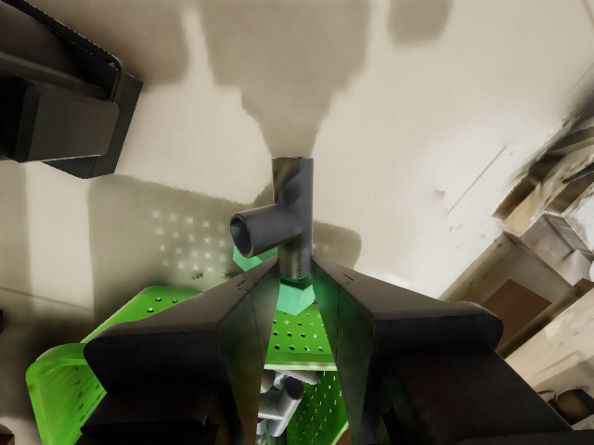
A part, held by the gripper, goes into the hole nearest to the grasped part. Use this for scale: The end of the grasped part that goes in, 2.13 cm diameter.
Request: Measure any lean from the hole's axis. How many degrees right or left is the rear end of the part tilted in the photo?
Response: 14° left.
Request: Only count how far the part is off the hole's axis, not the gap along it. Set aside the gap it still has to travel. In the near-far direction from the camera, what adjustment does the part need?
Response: Move it farther from the camera.
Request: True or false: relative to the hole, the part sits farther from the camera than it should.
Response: False
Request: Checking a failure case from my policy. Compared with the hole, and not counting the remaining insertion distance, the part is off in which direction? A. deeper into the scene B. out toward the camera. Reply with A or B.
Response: B
